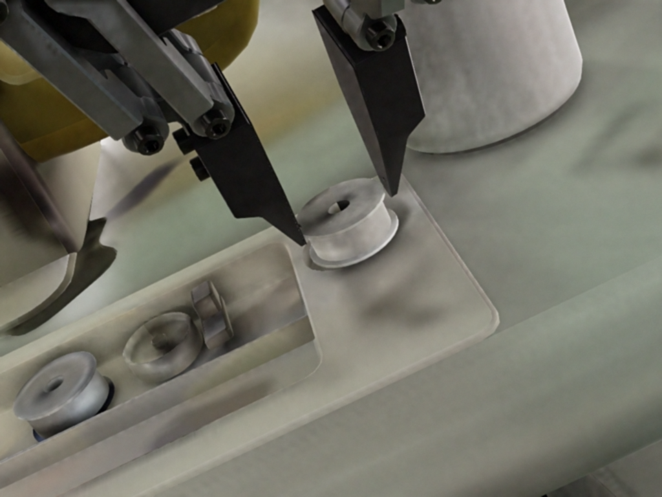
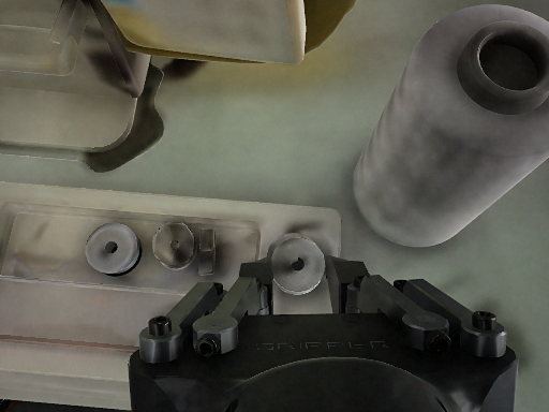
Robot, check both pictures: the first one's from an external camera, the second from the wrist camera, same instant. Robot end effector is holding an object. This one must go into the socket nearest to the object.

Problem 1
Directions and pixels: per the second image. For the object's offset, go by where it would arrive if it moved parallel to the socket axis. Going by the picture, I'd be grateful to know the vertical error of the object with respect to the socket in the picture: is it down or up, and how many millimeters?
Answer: Down, 5 mm
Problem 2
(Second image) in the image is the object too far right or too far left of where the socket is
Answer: too far right
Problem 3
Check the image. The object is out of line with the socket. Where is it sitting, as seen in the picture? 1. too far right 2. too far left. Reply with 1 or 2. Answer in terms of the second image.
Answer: 1
